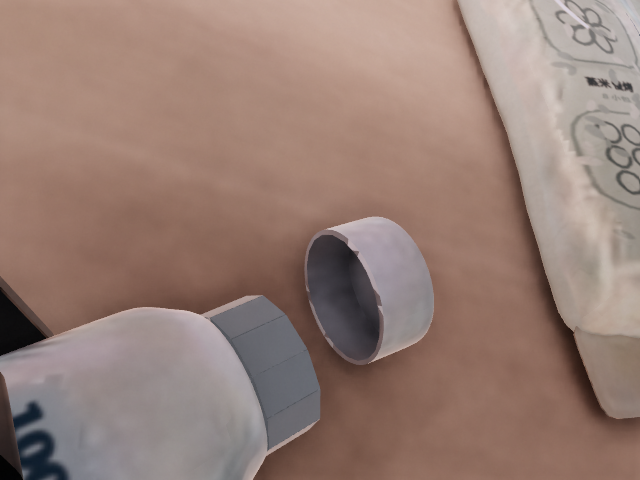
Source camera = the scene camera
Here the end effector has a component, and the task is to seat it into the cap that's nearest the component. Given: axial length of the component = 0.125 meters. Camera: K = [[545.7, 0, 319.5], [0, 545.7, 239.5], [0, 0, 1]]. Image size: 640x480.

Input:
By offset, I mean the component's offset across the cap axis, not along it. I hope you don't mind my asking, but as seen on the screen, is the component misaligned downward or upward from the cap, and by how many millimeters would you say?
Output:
Downward, 9 mm
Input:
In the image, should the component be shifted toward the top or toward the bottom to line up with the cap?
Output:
Toward the top
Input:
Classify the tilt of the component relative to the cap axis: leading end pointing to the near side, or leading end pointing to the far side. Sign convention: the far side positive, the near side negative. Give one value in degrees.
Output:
4
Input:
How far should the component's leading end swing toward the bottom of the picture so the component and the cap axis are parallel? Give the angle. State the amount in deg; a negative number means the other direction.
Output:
5
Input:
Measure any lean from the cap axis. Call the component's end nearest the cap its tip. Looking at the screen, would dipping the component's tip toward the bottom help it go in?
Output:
Yes
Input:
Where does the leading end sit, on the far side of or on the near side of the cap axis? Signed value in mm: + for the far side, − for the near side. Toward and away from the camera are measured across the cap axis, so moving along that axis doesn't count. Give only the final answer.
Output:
-8
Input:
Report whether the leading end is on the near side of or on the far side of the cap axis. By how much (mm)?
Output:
Near side, 8 mm
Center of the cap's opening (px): (339,297)
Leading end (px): (277,361)
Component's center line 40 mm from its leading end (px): (102,451)
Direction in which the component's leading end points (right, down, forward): [0.78, -0.31, 0.54]
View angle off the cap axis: 62 degrees
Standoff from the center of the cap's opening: 25 mm
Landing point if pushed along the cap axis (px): (366,327)
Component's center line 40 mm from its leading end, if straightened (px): (95,431)
